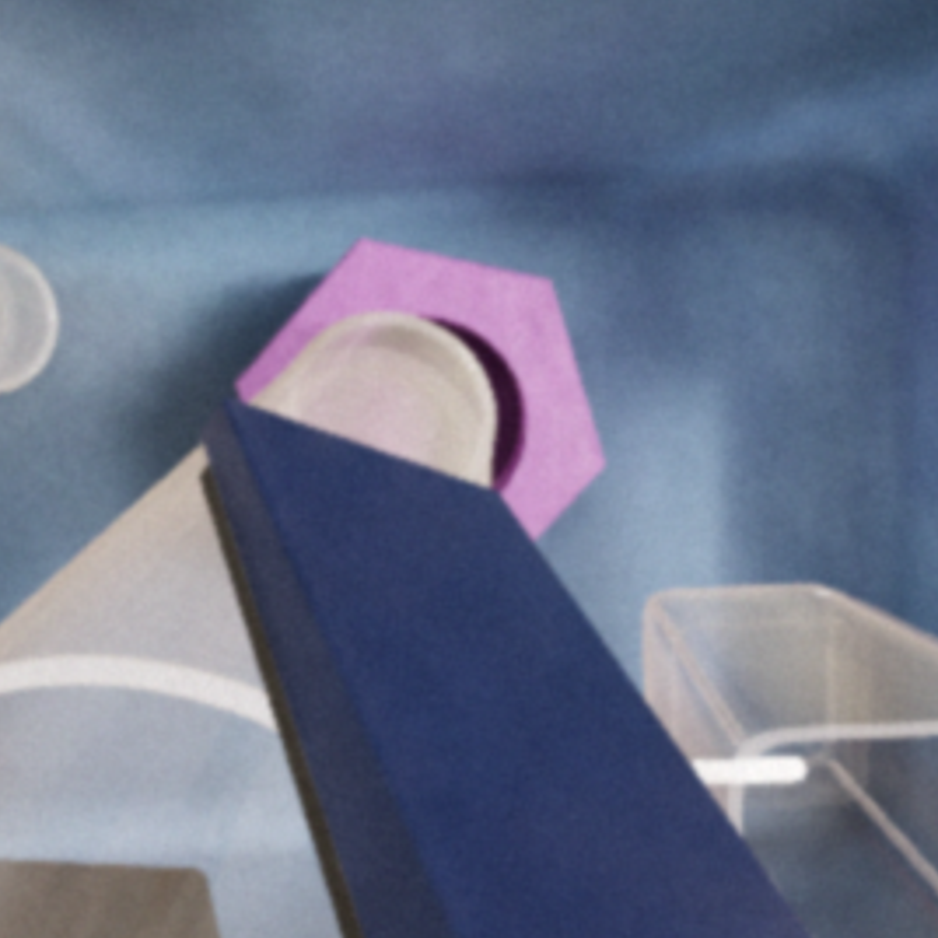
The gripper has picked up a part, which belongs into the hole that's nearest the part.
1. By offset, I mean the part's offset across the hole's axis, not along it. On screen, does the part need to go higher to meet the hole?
No
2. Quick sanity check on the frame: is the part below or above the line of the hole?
Above
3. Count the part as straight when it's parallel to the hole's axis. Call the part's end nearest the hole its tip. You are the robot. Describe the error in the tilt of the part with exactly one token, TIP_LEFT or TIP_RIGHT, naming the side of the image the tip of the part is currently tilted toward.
TIP_RIGHT
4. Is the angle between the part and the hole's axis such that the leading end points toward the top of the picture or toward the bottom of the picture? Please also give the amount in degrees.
16 deg up
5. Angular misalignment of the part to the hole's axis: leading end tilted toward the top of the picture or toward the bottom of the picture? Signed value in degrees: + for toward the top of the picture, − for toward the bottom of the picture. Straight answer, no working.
16
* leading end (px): [390, 414]
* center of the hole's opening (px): [420, 424]
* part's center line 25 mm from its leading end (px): [362, 476]
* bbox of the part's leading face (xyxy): [287, 309, 496, 509]
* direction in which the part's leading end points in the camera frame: [0.11, -0.43, 0.89]
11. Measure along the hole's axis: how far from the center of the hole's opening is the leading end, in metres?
Unclear from nearly end-on: about 0.0000 to 0.0110 m. A side view would settle it.
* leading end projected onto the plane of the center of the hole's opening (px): [393, 411]
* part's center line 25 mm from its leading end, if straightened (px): [375, 425]
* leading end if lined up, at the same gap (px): [417, 427]
